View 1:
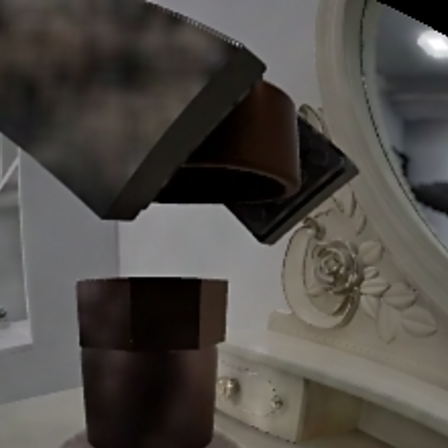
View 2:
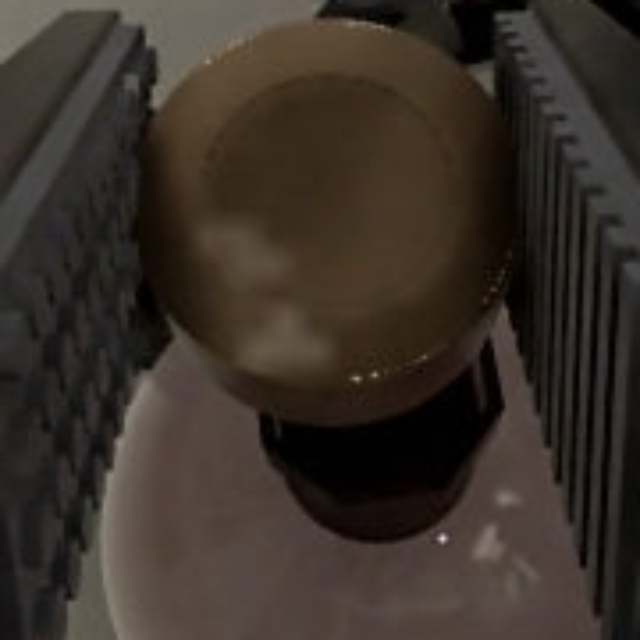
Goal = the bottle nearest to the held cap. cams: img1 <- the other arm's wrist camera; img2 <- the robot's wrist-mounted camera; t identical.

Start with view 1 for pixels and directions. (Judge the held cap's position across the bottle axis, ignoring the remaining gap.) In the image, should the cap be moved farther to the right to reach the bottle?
No
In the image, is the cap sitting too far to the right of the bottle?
Yes
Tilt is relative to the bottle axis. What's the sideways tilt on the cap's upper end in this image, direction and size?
Left, 2°
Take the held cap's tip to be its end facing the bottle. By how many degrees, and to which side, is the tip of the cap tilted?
2° to the right
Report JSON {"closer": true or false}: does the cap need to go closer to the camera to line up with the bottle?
{"closer": false}
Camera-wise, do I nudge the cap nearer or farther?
farther
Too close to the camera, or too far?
Too close.
